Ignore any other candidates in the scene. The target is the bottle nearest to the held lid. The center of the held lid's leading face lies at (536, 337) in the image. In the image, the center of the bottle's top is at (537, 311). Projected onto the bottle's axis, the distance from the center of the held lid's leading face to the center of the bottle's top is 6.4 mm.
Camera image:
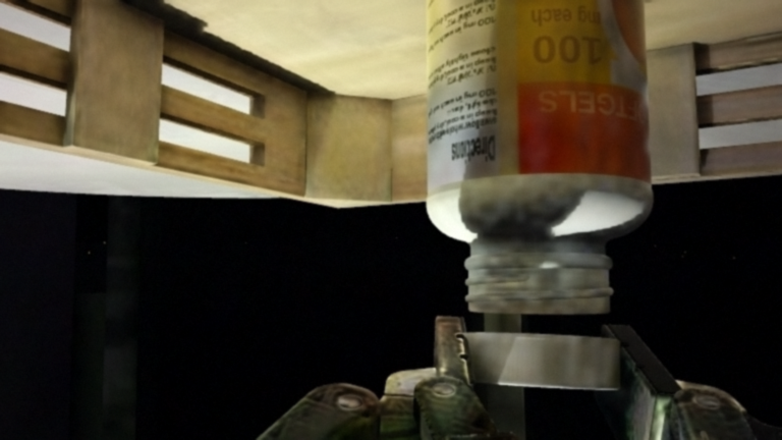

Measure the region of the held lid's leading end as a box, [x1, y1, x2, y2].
[456, 332, 620, 341]
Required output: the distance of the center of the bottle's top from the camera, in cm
16.4 cm
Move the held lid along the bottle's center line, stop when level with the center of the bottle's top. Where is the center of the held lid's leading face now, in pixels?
(535, 311)
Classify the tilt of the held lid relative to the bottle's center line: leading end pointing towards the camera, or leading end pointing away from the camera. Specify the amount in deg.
6 degrees away
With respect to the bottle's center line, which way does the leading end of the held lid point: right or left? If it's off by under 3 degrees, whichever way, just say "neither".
neither
